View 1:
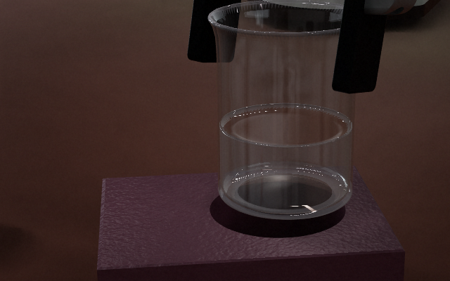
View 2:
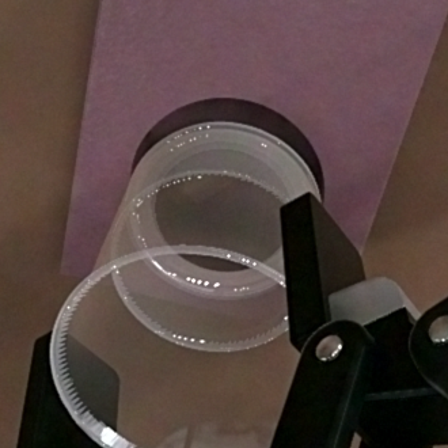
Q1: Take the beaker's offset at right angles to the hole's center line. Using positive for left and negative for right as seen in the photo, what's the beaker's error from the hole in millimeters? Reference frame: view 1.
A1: -2.9 mm

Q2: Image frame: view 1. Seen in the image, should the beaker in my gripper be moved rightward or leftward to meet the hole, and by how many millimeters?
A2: Leftward, 2.9 mm

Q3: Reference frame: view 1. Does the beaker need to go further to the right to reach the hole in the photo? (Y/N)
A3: N

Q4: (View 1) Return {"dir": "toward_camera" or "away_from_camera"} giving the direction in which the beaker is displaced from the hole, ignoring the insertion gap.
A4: {"dir": "away_from_camera"}

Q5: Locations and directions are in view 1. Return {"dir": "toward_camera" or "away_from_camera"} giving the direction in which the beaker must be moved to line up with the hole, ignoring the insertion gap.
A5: {"dir": "toward_camera"}
